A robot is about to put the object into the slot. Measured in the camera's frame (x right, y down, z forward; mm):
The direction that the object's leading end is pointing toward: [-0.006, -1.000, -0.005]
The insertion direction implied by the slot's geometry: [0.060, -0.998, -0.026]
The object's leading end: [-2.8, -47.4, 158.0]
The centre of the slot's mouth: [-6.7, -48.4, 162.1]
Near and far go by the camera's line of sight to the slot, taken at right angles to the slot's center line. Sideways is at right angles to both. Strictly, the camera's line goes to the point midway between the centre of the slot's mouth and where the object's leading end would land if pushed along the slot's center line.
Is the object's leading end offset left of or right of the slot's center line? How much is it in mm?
right, 4 mm
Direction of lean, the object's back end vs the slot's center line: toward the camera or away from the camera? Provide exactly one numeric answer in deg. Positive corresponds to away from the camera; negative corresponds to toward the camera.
-1
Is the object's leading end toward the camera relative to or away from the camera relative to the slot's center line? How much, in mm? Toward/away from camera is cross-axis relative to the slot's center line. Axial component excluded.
toward, 4 mm
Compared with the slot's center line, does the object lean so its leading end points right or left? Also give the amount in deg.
left, 4°
